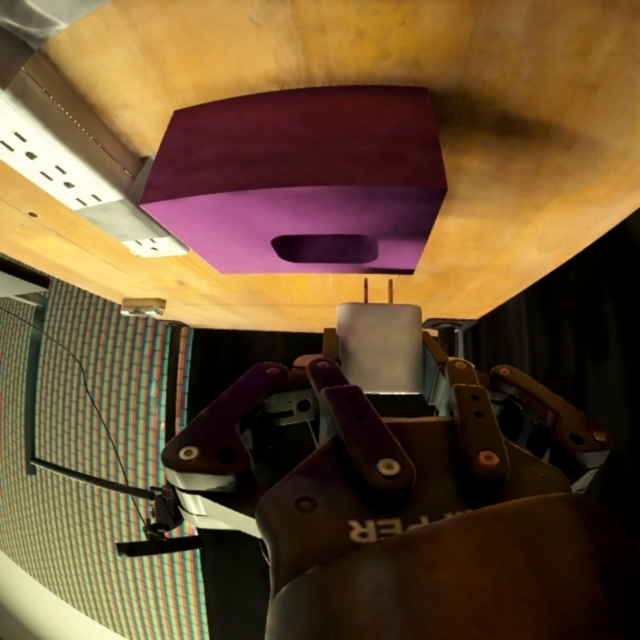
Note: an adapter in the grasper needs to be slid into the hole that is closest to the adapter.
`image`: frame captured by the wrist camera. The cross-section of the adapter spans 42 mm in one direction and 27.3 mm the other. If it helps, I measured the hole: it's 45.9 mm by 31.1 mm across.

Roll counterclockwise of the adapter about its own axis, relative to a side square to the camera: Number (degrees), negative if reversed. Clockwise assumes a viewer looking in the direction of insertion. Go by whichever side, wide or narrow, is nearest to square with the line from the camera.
-7
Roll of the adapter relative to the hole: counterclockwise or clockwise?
clockwise
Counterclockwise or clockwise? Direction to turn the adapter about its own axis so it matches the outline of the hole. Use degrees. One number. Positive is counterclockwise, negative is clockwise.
5
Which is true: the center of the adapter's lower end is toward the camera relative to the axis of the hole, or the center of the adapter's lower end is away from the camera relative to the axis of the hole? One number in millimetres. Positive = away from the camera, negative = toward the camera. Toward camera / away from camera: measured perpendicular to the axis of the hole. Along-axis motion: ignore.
29.8
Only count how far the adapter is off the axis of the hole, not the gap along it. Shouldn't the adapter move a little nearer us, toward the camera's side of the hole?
Yes
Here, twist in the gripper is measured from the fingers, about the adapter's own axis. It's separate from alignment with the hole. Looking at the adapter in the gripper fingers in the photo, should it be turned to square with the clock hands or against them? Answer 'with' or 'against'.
with
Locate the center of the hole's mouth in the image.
(325,250)
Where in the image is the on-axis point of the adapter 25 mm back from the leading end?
(378,327)
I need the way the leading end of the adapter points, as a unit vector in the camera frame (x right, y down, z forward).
[0.04, -0.98, 0.20]
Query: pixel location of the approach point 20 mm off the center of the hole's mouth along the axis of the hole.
(323,294)
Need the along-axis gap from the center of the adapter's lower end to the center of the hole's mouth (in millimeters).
2.4
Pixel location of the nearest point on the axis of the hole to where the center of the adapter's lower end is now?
(325,255)
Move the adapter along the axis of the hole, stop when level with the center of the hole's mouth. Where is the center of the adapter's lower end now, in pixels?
(378,275)
